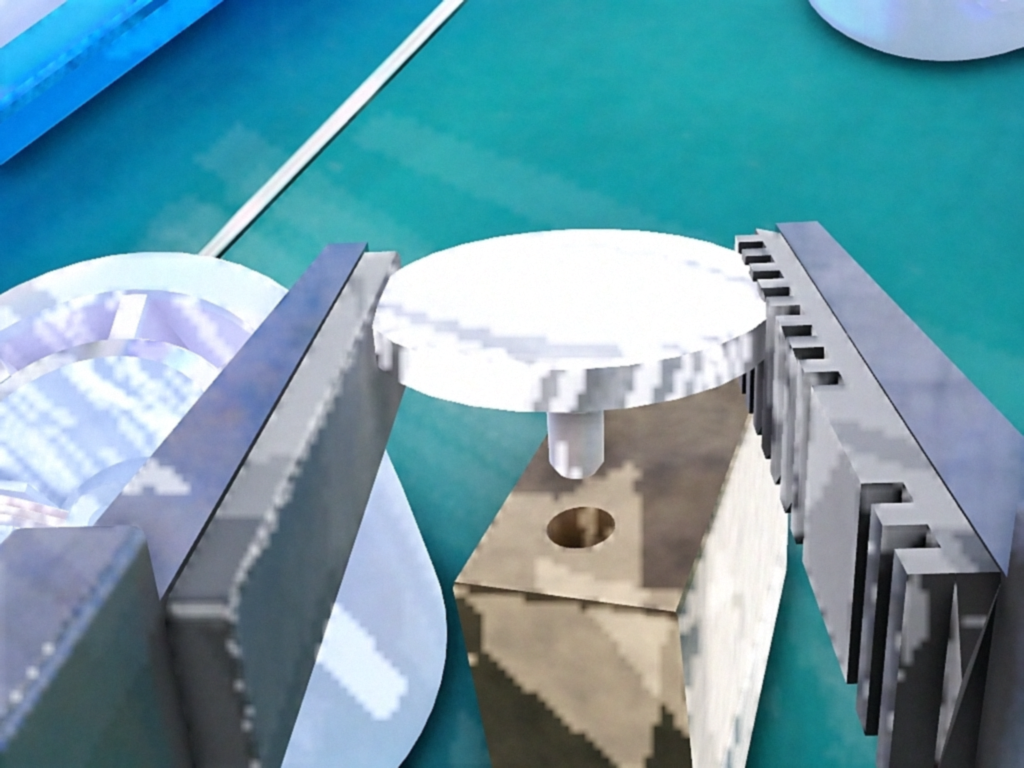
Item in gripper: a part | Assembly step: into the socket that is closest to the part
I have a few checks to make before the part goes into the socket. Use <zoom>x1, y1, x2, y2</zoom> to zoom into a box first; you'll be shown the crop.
<zoom>330, 230, 750, 650</zoom>
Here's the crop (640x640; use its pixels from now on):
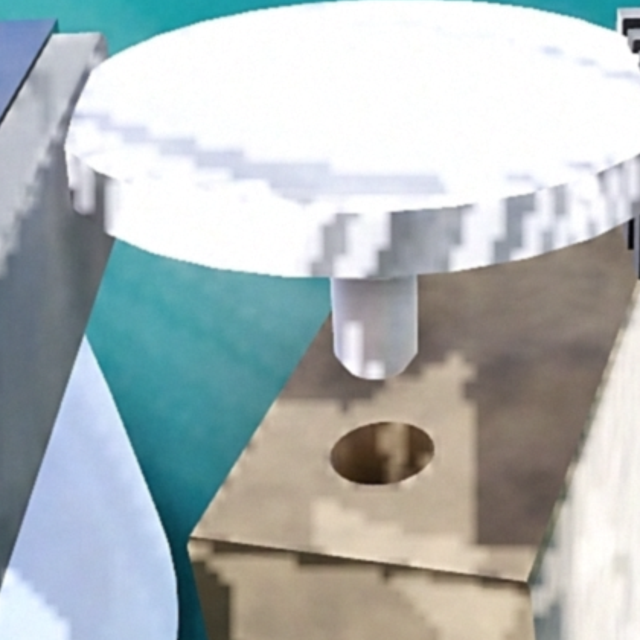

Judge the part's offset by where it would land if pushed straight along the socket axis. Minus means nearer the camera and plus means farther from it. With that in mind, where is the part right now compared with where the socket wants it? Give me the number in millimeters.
+1.8 mm

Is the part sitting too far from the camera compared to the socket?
Yes

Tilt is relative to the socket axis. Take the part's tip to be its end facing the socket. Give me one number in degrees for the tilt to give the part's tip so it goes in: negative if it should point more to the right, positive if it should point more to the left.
-5°

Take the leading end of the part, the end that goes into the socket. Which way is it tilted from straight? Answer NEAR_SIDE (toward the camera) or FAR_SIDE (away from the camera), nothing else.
NEAR_SIDE

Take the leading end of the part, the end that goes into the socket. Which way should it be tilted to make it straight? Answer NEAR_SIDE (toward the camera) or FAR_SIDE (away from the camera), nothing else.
FAR_SIDE

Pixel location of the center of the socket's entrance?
(382, 452)

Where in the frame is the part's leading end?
(376, 365)

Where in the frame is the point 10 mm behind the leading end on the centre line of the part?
(370, 199)

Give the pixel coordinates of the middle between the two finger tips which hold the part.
(368, 111)

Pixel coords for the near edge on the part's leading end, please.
(379, 385)

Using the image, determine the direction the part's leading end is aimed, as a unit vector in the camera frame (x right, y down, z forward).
[0.06, 0.91, 0.40]

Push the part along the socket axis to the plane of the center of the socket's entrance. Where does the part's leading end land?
(386, 432)

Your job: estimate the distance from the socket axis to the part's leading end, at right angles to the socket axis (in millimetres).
1.9
